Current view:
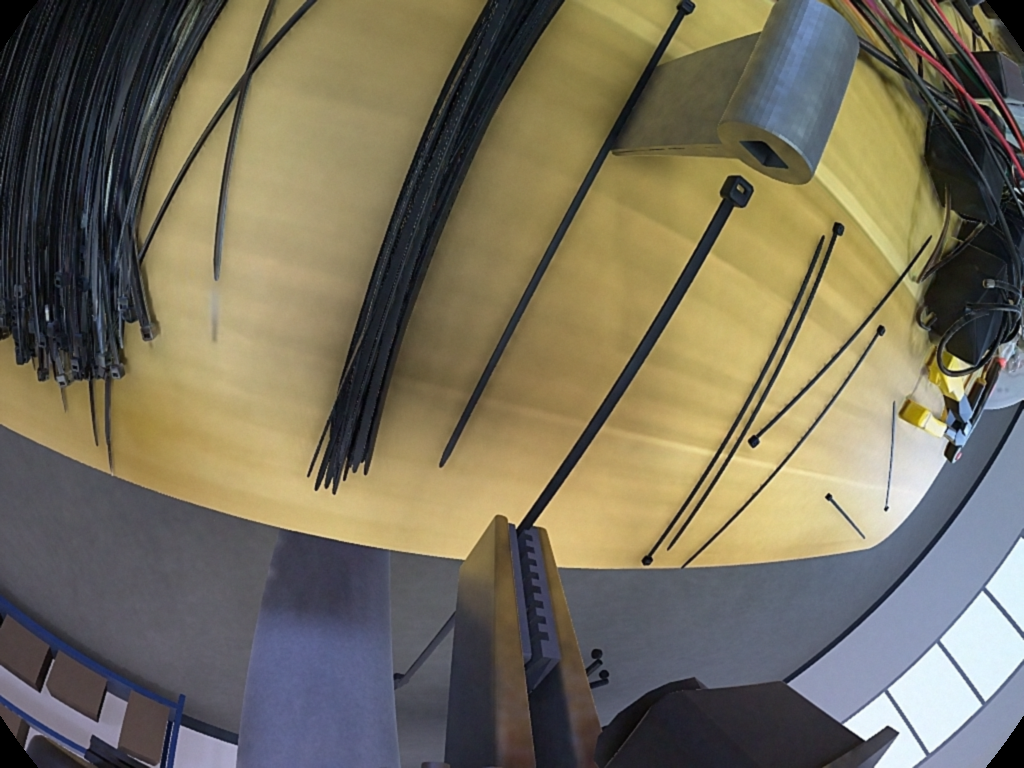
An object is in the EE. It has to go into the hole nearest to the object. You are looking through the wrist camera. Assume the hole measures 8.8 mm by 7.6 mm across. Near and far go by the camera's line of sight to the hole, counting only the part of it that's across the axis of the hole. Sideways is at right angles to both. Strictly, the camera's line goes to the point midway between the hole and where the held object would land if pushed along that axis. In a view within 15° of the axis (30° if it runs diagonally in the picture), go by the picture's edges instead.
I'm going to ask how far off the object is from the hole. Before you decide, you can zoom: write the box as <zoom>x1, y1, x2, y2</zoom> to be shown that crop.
<zoom>660, 90, 860, 290</zoom>
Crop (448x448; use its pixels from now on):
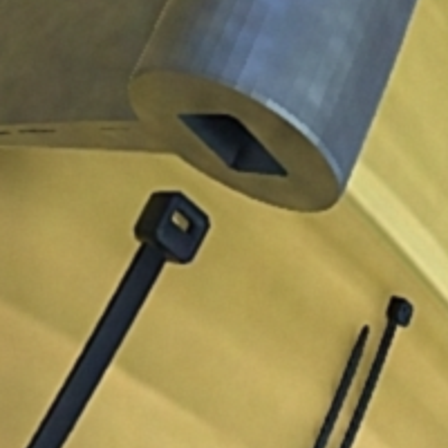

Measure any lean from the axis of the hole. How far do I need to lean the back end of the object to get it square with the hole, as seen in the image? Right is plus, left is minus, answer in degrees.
2°

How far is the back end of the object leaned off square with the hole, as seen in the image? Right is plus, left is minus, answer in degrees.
-2°

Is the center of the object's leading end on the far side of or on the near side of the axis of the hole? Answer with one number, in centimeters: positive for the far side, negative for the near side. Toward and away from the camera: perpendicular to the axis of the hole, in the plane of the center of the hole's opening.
+0.38

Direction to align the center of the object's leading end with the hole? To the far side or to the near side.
Near side
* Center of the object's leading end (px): [184, 203]
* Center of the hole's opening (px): [233, 144]
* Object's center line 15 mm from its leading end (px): [110, 340]
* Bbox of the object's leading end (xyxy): [153, 186, 216, 220]
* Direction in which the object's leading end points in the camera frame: [0.46, -0.82, -0.34]
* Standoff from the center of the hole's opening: 0.61 cm
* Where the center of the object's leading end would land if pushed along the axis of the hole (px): [209, 149]
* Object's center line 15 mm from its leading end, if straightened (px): [114, 342]
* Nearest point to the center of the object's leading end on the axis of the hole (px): [207, 199]
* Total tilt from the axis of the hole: 2°
